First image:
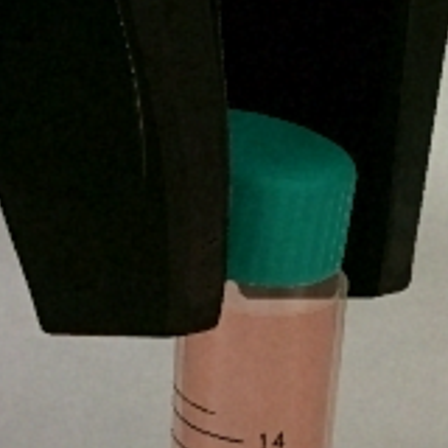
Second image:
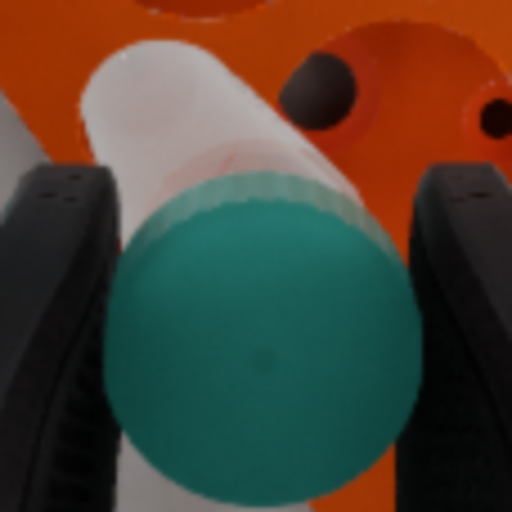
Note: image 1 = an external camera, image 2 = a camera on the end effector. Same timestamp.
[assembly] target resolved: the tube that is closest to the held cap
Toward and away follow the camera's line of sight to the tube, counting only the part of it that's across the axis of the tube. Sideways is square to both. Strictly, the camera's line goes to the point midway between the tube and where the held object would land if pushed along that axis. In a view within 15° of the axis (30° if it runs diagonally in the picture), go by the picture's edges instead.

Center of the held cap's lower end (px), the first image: (237, 241)
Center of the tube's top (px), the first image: (263, 277)
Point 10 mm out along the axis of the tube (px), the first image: (270, 184)
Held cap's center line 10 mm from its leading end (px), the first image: (256, 149)
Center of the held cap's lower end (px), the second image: (260, 323)
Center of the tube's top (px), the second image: (254, 258)
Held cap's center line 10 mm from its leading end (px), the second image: (263, 358)
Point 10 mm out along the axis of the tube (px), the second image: (276, 296)
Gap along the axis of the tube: 2.4 mm
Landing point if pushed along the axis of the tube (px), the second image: (255, 314)
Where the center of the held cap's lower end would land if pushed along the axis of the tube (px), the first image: (235, 263)

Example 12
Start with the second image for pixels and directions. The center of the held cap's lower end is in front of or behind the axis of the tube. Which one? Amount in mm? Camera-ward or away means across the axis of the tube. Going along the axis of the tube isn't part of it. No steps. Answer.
Behind, 3.6 mm

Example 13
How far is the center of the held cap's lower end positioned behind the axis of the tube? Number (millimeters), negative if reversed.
+3.6

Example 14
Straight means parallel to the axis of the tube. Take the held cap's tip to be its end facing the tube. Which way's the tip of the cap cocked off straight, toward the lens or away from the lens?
Away

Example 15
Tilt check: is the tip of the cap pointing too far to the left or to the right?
right

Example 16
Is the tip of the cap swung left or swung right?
It's swung right.
